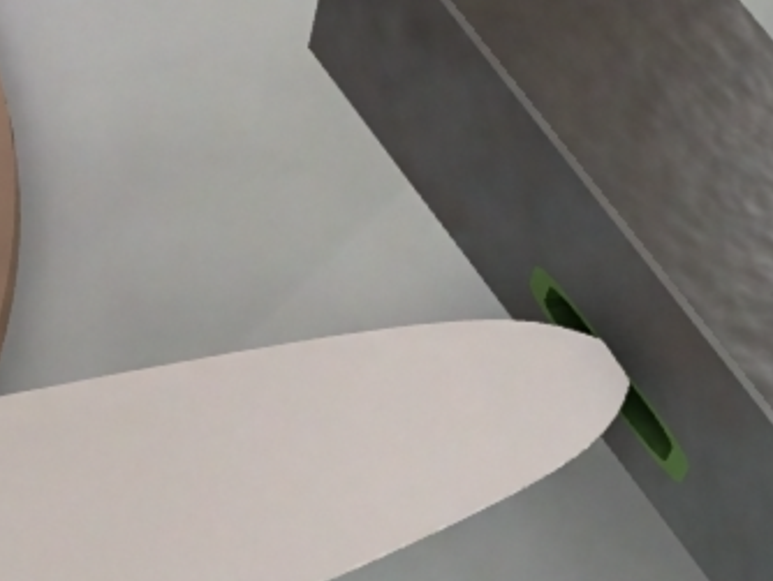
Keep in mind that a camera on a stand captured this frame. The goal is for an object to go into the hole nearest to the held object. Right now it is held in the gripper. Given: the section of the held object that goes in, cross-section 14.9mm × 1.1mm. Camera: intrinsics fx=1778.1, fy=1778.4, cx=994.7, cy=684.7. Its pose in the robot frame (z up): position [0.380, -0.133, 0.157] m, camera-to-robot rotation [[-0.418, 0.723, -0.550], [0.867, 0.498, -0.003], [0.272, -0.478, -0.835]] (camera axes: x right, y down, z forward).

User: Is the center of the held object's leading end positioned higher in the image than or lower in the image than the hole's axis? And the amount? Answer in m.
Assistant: higher, 0.0006 m
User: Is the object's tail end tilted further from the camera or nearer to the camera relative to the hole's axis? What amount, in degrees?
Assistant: nearer, 2°
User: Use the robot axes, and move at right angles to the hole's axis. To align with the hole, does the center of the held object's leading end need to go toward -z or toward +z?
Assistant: -z
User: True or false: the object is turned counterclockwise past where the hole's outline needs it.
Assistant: False
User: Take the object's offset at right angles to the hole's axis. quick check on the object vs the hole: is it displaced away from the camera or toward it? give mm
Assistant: toward the camera, 3.8 mm
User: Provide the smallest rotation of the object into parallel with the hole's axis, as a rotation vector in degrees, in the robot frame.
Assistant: [1, 0, -3]
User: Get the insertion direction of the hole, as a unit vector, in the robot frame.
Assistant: [-0.88, 0.41, -0.23]
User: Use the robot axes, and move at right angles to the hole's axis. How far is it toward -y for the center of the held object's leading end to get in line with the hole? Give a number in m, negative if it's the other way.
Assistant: 0.0019
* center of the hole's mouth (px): (607, 372)
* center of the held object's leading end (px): (613, 363)
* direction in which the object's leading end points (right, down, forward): [0.63, -0.36, 0.69]
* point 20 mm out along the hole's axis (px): (365, 433)
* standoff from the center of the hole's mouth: 0.0019 m
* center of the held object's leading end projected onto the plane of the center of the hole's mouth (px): (633, 358)
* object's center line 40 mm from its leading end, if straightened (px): (47, 503)
